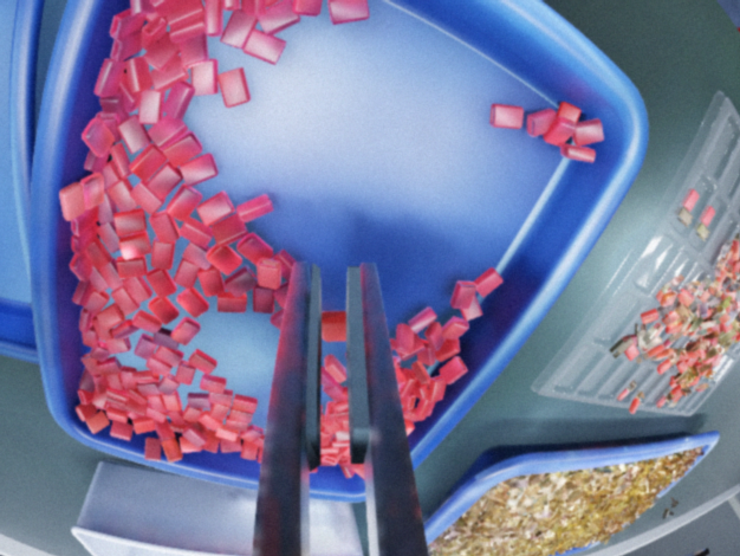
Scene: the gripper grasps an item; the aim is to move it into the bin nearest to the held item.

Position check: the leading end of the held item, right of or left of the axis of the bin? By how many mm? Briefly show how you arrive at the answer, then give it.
Leading end at (335, 319), bin at (284, 314)
Gap along the axis ≈ 14.2 mm
Pushed straight in, it lands at (332, 292)
Its miss has a component of 48.1 px right
Scale that way ≈ 3.1 px/mm
Offset = 48.1 / 3.1 = 15.5 mm
Answer: Right, 15.5 mm
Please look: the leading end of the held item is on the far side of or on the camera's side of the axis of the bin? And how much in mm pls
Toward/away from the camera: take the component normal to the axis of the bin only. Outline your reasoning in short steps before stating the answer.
Leading end at (335, 319), bin at (284, 314)
Gap along the axis ≈ 14.2 mm
Pushed straight in, it lands at (332, 292)
Its miss has a component of 21.4 px towards the camera
Scale that way ≈ 2.57 px/mm
Offset = 21.4 / 2.57 = 8.3 mm
Answer: Camera's side, 8.3 mm
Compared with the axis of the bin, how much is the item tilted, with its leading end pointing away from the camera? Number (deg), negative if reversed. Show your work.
Leading end at (335, 319)
10 mm back along its center line: (335, 350)
If it were straight, that would be at (337, 341)
The difference has a component of 11.5 px away from the camera
At about 2.79 px/mm, that's 11.5 / 2.79 = 4.1 mm
Its back end leans asin(4.1 / 10) = 24° that way, so its leading end points towards the camera
Answer: -24
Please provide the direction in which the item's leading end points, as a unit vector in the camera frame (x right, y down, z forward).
[-0.05, -0.83, 0.55]
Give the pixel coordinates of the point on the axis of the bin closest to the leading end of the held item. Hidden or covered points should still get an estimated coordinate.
(282, 342)
